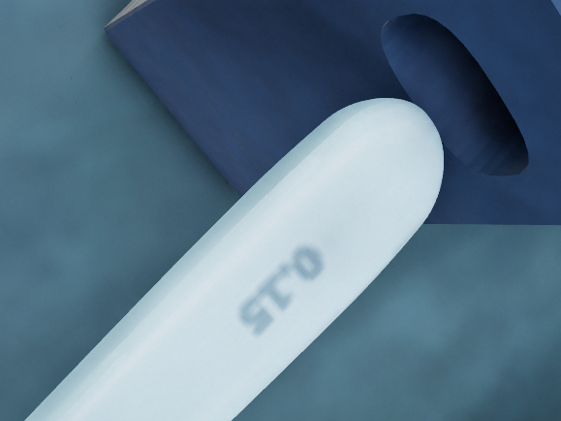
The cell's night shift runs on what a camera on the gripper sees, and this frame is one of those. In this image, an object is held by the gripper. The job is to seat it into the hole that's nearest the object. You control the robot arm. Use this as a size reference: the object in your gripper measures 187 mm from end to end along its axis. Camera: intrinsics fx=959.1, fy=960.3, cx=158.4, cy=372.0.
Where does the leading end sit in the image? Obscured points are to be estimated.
(429, 119)
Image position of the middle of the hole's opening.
(453, 99)
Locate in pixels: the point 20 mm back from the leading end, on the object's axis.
(284, 256)
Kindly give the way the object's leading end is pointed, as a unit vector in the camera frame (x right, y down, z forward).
[0.73, -0.69, 0.02]
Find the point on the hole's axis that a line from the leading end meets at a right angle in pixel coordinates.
(444, 109)
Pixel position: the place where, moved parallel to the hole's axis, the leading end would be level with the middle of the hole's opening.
(438, 109)
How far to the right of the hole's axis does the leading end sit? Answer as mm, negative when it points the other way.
-0.4
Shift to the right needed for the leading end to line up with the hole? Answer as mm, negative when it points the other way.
0.4
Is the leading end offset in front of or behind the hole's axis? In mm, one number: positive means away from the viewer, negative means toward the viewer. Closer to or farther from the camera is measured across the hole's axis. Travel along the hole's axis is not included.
3.3
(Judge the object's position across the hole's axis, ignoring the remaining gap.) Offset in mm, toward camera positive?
-3.3 mm
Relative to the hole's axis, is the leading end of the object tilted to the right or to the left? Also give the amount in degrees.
3° right
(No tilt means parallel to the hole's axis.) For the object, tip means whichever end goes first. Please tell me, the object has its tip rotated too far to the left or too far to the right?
Too far to the right.
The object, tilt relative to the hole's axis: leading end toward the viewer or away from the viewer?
toward
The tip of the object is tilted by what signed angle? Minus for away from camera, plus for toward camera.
+7°
